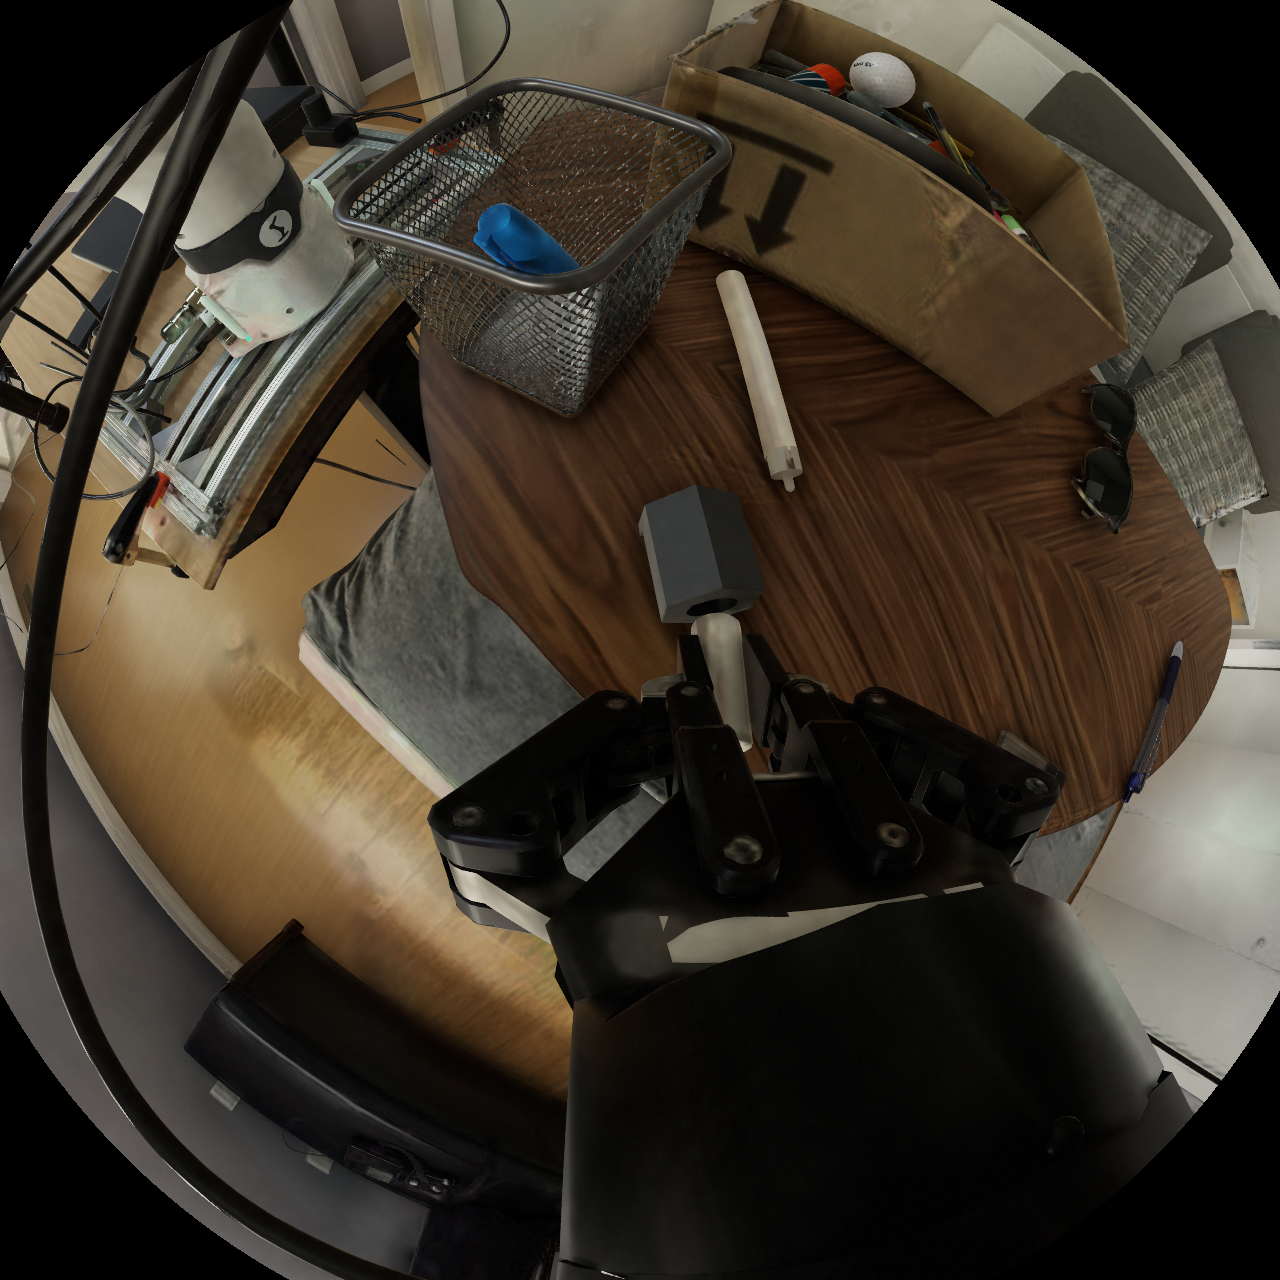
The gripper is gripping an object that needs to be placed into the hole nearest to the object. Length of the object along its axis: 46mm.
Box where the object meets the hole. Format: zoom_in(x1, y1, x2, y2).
zoom_in(620, 570, 800, 750)
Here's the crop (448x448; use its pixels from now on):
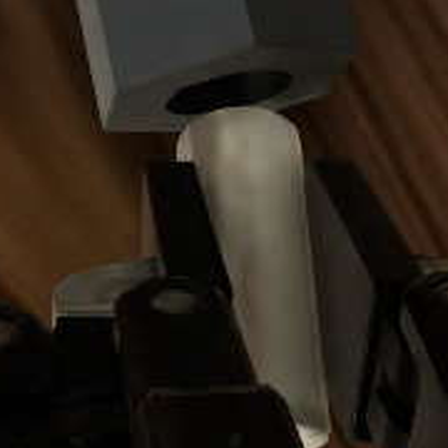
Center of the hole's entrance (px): (228, 93)
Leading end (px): (235, 135)
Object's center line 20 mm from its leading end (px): (247, 262)
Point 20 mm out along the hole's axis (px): (258, 228)
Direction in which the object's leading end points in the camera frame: [-0.01, -0.87, 0.50]
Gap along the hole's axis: 6.3 mm
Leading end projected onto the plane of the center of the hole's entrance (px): (226, 94)
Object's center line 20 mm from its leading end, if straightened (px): (265, 272)
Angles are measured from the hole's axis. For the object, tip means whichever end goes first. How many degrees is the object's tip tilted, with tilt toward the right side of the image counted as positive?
6.2°
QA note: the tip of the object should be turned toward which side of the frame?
Left
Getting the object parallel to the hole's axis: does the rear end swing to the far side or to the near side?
Far side
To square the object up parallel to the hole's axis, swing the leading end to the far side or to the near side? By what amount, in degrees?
Near side, 17.9°
